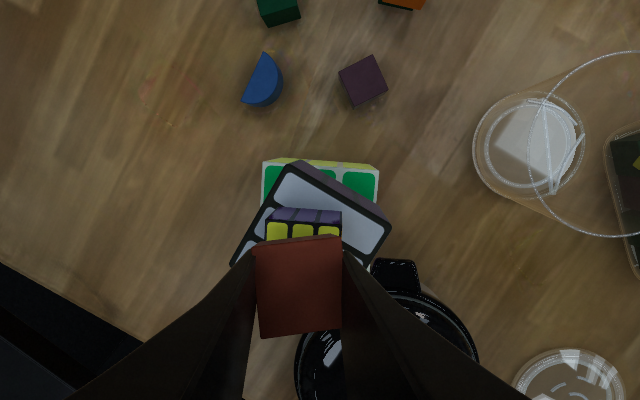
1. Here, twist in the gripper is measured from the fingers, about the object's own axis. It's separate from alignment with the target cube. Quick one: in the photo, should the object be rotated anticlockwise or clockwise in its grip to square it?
It should be rotated clockwise in its grip.
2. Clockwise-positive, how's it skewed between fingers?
-8.4°
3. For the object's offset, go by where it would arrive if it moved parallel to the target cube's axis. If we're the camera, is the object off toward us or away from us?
away from us
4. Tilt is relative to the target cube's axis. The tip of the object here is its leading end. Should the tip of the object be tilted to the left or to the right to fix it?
The tip should be tilted to the right.
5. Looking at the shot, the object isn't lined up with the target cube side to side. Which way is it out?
Right
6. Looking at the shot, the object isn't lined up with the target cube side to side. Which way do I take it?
Left
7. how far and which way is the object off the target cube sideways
1 mm right
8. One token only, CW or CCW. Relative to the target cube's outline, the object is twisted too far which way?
CCW
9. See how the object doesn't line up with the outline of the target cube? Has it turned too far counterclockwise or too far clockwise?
counterclockwise
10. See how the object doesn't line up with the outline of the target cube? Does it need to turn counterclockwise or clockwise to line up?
clockwise
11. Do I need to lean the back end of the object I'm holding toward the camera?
No.
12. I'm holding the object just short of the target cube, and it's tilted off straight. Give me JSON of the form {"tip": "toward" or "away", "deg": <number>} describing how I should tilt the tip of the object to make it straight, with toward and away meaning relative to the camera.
{"tip": "toward", "deg": 13.5}
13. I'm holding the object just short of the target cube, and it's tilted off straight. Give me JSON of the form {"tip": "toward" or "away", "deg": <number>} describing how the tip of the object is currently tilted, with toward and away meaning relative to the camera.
{"tip": "away", "deg": 13.5}
